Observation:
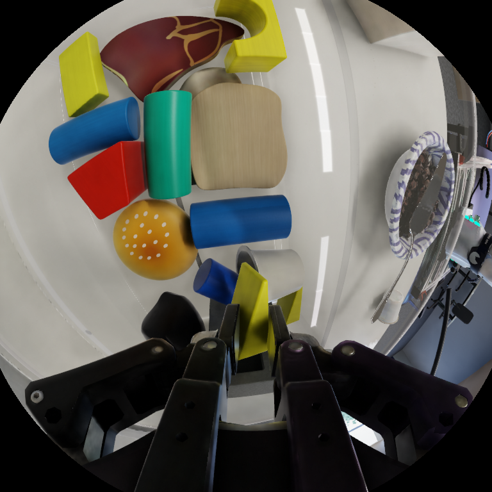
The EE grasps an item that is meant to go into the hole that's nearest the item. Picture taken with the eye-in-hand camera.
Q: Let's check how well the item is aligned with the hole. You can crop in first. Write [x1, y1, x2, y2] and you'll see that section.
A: [170, 250, 320, 400]
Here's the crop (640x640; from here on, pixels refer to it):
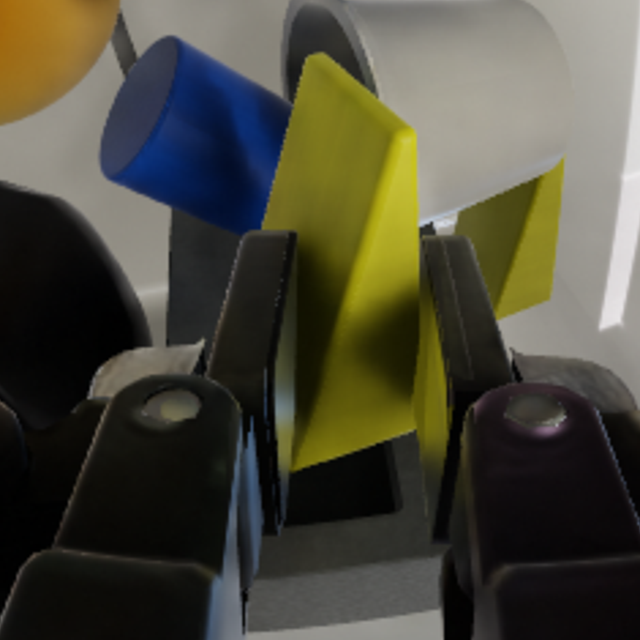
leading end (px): (318, 387)
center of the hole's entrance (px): (323, 436)
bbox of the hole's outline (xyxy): [253, 350, 404, 529]
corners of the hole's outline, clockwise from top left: (253, 366), (374, 350), (404, 511), (265, 529)
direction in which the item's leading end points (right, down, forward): [0.09, 0.96, 0.26]
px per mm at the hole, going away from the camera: 5.2
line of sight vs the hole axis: 26.7 degrees
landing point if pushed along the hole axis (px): (327, 434)
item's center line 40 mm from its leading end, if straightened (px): (287, 211)

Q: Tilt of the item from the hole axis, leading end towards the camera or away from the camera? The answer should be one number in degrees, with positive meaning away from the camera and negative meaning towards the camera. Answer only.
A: -16.1

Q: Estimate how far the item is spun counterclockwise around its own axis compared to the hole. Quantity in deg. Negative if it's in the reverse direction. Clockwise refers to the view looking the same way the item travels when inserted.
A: 15.5

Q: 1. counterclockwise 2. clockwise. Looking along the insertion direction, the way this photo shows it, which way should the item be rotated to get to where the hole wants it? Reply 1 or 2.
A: 2

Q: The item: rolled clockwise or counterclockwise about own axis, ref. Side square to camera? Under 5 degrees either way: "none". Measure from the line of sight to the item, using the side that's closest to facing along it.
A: counterclockwise

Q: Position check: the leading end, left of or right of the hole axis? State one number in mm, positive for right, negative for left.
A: 0.7
